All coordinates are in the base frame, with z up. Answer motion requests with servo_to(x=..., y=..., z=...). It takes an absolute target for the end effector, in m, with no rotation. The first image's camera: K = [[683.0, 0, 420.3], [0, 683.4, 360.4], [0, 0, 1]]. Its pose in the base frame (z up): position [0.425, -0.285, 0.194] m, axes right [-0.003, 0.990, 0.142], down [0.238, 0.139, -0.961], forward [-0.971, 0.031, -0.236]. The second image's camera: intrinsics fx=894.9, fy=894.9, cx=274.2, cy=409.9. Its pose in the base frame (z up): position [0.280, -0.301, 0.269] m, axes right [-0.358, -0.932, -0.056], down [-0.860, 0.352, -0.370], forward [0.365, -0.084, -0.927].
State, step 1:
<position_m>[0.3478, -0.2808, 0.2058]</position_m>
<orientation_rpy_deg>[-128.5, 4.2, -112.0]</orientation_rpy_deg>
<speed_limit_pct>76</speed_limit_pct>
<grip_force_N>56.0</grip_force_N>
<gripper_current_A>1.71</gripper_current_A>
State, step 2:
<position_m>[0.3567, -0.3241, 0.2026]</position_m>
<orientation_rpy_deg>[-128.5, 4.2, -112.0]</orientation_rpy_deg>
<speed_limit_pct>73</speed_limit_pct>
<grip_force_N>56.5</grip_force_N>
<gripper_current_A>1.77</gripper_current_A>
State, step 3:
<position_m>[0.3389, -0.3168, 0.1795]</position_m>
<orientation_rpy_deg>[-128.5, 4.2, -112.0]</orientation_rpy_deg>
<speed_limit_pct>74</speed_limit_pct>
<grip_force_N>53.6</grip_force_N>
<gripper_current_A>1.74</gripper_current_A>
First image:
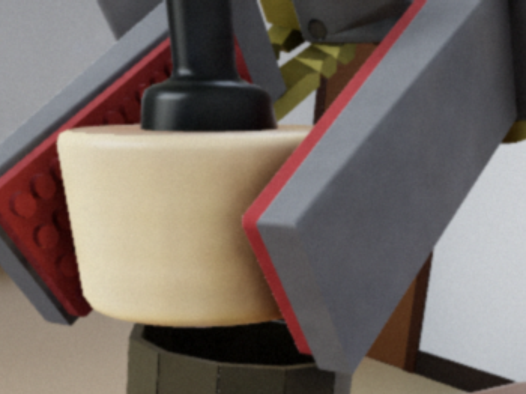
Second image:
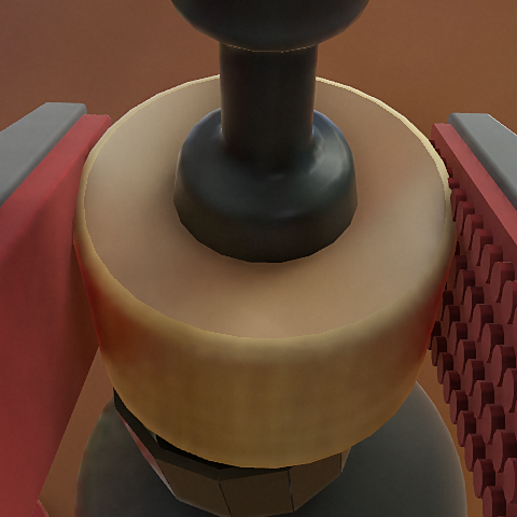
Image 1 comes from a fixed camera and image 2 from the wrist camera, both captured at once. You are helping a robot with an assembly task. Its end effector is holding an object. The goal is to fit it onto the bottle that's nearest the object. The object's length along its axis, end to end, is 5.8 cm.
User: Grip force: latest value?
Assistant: 53.6 N
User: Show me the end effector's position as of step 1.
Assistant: [0.3478, -0.2808, 0.2058]
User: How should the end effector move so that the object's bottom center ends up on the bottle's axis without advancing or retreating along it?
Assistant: servo_to(x=0.3401, y=-0.3131, z=0.1795)
